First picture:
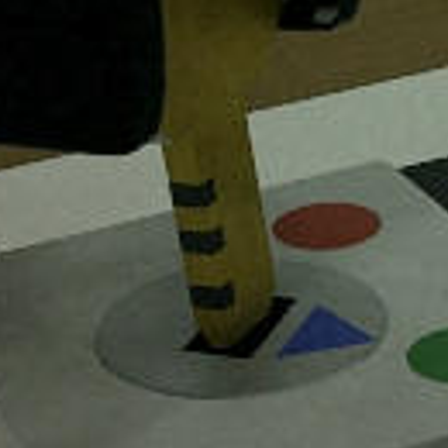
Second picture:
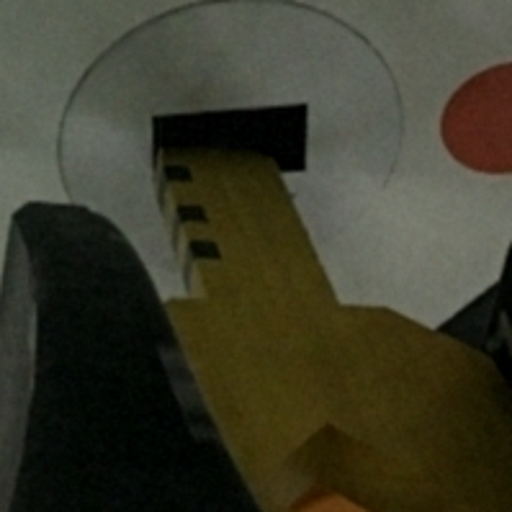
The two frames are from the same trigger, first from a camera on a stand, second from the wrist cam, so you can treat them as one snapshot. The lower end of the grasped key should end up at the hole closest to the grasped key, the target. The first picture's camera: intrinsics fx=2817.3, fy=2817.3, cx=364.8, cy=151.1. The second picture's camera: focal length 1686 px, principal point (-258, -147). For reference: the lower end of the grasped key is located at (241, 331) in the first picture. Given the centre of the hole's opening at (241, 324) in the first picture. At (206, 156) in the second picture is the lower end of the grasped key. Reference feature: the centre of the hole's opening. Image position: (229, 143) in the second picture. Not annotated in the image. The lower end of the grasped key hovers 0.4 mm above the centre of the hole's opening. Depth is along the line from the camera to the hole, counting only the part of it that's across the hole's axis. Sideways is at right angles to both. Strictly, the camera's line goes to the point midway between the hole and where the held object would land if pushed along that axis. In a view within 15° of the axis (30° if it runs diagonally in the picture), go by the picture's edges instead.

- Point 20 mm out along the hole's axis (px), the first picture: (225, 143)
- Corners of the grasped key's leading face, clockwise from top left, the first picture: (205, 350), (250, 310), (276, 312), (230, 353)
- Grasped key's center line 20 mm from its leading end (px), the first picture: (207, 148)
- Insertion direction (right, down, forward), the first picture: [0.06, 0.91, 0.41]
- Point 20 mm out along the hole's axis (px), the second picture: (287, 299)
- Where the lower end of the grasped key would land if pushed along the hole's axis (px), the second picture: (205, 153)
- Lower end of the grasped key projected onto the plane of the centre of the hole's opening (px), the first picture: (241, 334)
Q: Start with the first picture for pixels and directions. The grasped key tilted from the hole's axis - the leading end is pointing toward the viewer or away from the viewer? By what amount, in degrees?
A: 2 deg toward
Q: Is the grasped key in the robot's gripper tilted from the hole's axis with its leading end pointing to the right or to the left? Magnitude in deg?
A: 5 deg right
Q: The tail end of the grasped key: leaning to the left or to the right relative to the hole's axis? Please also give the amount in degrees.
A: 5 deg left
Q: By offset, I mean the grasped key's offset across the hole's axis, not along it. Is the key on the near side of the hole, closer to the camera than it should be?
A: Yes
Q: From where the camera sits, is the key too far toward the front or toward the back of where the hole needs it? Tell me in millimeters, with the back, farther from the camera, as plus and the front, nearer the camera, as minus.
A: -2 mm
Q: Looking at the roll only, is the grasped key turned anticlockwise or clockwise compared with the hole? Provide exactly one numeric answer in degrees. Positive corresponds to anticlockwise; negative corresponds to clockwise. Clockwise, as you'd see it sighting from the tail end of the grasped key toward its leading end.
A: -8
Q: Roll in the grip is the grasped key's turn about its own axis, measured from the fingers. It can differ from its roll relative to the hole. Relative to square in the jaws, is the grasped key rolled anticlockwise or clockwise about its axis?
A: Anticlockwise
